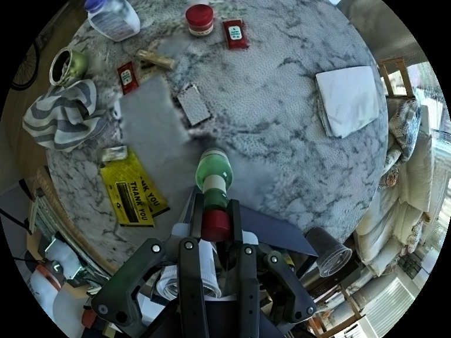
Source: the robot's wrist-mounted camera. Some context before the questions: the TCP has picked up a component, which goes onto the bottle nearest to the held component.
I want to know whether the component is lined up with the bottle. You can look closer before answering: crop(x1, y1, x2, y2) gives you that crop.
crop(160, 170, 260, 270)
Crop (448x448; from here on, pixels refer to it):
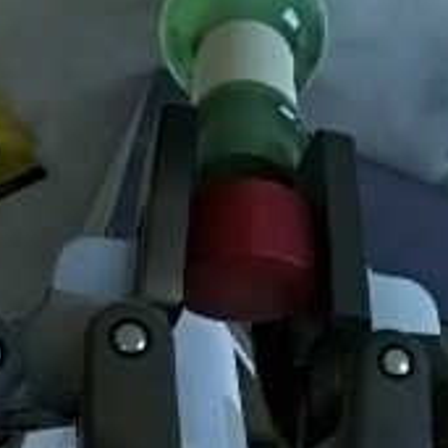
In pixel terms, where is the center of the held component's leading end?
x=243, y=218
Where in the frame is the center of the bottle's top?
x=244, y=195
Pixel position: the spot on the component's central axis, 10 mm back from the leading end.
x=243, y=268
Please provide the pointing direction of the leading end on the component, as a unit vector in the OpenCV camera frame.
[-0.05, -0.60, 0.80]
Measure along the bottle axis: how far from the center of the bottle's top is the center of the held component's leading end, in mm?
7 mm
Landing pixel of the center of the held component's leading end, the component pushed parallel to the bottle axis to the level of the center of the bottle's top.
x=242, y=196
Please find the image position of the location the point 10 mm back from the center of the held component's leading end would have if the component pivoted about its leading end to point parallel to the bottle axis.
x=243, y=254
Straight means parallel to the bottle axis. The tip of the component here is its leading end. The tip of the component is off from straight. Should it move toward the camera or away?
away
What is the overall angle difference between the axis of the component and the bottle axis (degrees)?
19.4°
